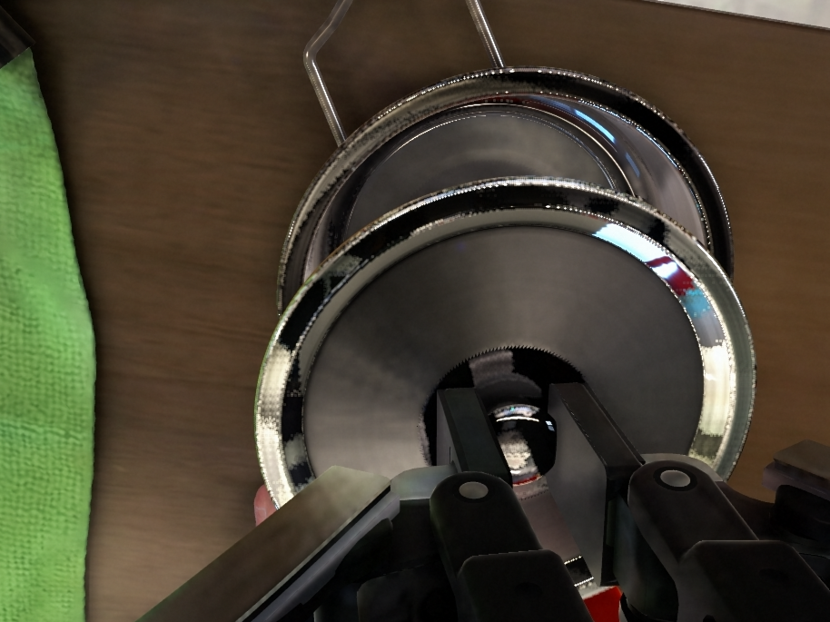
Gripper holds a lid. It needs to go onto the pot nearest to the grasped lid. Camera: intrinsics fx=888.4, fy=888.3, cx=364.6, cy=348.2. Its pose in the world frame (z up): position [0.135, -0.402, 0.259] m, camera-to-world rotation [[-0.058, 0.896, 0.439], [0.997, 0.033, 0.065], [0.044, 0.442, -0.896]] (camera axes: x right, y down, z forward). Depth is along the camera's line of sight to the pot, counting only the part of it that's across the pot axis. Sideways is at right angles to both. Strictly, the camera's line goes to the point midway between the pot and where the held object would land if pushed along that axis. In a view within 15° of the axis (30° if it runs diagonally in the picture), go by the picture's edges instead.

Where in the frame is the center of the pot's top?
[506, 304]
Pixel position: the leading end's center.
[504, 417]
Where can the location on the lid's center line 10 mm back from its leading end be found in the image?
[514, 443]
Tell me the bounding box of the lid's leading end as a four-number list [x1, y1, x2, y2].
[291, 211, 714, 584]
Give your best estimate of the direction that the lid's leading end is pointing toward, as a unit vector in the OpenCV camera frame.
[-0.06, -0.43, 0.90]
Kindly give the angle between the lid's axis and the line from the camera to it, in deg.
32.4°
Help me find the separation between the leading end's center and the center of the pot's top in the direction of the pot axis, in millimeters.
25 mm
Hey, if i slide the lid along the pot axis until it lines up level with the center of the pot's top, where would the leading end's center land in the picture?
[483, 360]
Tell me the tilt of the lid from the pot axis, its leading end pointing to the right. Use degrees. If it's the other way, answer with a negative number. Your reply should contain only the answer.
-1.1
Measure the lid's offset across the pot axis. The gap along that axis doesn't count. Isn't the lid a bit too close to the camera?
No
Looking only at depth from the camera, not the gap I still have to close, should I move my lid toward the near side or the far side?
Toward the near side.
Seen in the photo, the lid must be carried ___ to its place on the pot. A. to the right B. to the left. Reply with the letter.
A
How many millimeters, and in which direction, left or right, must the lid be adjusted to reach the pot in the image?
9 mm, right
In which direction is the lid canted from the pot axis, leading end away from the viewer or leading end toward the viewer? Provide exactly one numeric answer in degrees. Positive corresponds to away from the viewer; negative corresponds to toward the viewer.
+0.1
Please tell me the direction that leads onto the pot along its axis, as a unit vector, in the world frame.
[0.00, 0.00, -1.00]
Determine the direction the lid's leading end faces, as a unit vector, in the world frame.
[0.01, -0.02, -1.00]
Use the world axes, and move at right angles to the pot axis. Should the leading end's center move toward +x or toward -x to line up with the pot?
-x
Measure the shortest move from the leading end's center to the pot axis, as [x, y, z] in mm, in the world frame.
[-13.7, 3.5, 0.0]
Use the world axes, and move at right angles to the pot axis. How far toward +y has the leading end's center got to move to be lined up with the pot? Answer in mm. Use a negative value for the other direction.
+4
